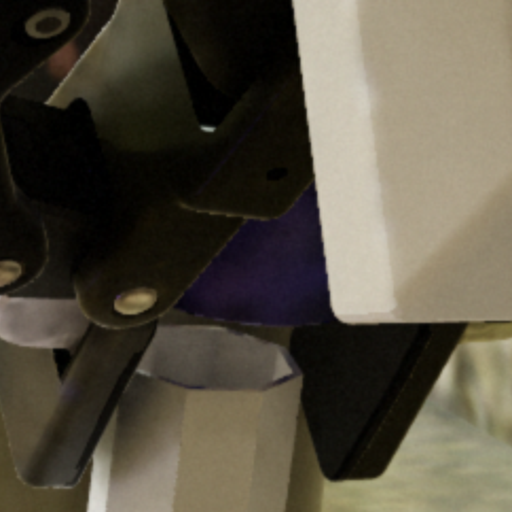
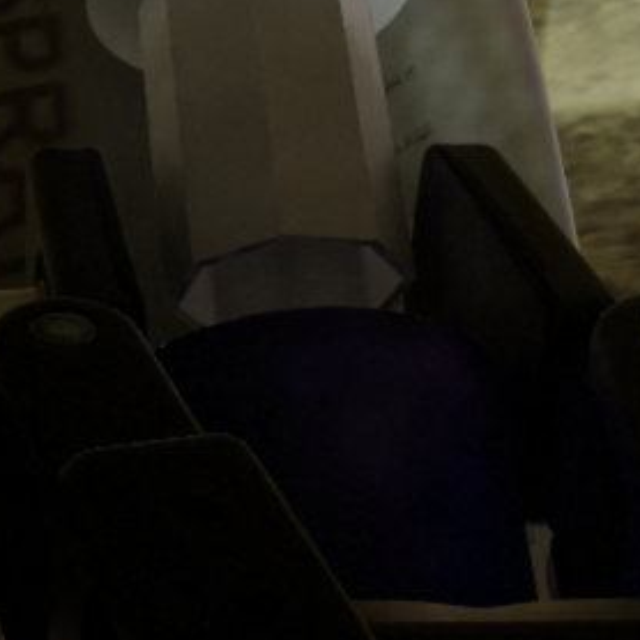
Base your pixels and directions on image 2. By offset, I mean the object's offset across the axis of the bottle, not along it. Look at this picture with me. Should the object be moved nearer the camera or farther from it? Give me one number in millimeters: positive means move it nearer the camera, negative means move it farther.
-2.0 mm
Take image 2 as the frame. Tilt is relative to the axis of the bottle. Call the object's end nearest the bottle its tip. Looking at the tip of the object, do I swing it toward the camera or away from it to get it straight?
Toward
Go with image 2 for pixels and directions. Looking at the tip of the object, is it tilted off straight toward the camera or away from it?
Away
